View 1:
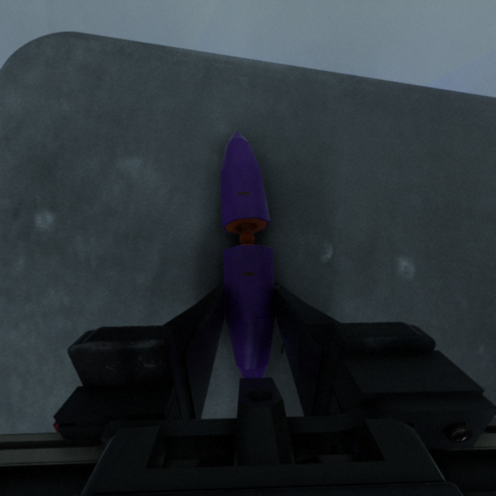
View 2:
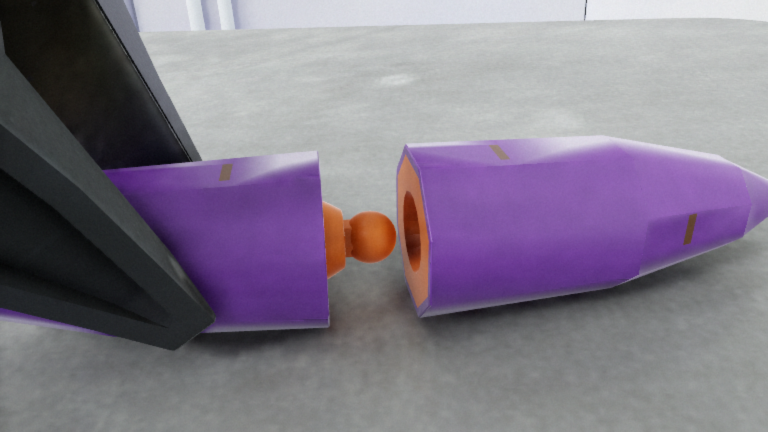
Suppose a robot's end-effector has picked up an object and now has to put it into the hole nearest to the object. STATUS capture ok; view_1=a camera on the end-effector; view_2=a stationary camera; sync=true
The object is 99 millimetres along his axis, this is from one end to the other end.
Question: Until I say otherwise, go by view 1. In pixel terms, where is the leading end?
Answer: (246, 231)
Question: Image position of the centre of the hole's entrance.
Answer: (246, 226)
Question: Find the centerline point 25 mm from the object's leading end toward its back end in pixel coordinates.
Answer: (248, 265)
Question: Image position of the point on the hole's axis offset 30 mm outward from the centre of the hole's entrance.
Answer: (250, 267)
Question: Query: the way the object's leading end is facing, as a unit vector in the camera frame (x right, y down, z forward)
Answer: [-0.04, -0.97, 0.25]
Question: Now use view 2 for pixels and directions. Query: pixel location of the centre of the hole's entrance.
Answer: (412, 231)
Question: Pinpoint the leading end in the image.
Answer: (396, 235)
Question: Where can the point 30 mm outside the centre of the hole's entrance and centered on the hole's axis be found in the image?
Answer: (267, 247)
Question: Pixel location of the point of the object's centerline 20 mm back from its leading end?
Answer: (299, 241)
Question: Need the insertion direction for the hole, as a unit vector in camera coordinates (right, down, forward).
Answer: [0.98, -0.11, 0.14]
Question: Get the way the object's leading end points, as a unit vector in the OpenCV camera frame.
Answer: [0.99, -0.06, 0.10]
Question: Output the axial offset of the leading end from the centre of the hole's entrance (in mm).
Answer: 3.4 mm
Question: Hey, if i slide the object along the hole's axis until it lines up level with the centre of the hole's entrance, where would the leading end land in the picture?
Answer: (412, 233)
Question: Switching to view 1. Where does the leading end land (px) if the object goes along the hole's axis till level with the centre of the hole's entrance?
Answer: (246, 227)
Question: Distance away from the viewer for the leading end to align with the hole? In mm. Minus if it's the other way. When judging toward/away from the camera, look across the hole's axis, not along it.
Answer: -0.4
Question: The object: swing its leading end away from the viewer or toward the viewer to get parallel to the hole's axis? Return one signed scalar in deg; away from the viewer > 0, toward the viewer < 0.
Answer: -1
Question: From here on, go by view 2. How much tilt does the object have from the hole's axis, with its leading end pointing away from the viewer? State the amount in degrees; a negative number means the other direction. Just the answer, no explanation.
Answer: -2
